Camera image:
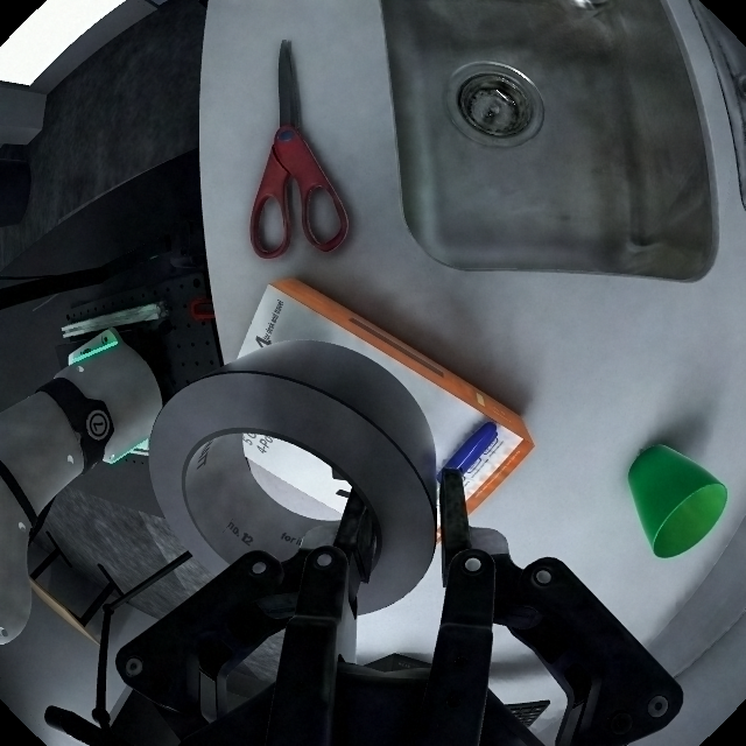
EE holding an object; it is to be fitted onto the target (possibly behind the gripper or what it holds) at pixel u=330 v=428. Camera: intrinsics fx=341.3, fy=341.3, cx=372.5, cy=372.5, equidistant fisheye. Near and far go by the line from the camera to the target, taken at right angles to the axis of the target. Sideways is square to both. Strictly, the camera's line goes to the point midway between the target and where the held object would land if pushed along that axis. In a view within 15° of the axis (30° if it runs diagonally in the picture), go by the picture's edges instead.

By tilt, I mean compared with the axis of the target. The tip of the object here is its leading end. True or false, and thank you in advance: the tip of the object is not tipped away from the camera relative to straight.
False
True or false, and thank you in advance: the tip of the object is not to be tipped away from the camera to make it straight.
True
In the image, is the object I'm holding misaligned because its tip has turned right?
Yes
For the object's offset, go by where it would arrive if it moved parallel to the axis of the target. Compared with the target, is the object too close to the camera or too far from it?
Too close
